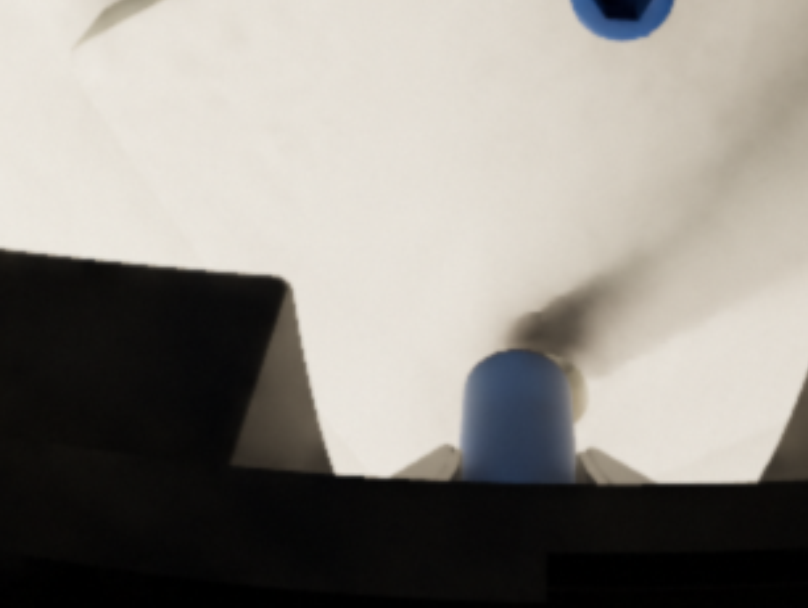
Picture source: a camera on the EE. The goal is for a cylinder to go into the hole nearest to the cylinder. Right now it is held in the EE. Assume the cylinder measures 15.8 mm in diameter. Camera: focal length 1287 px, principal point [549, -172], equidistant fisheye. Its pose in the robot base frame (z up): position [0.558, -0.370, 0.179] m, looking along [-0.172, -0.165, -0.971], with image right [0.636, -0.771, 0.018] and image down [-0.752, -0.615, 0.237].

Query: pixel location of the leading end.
[517, 393]

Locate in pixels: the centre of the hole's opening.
[533, 396]

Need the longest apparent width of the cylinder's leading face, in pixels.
109 px

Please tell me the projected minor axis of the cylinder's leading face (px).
91 px

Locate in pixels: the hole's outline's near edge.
[533, 353]

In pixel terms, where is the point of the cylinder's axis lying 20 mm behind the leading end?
[517, 466]

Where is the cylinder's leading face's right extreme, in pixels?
[571, 393]

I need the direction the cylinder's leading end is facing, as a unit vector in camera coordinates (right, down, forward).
[-0.02, -0.08, 1.00]

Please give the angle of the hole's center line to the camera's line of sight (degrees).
39 degrees

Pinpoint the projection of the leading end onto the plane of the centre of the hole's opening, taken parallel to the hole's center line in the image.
[517, 364]

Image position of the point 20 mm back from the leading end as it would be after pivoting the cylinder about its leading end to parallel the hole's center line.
[517, 484]

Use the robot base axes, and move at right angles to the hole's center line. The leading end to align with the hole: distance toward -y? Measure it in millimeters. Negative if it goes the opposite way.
+5.9

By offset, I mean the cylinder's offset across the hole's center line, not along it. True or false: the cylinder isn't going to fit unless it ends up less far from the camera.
False

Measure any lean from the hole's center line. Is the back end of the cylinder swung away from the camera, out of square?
No

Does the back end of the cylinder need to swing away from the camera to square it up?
Yes

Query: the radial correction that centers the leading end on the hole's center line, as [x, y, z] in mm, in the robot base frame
[-3.4, -5.9, 0.0]

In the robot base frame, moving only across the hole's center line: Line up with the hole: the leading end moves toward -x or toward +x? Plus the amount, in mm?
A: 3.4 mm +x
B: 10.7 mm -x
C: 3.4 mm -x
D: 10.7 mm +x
C

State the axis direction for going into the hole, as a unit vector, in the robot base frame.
[0.00, 0.00, -1.00]

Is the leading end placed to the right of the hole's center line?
No

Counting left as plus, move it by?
-2.4 mm
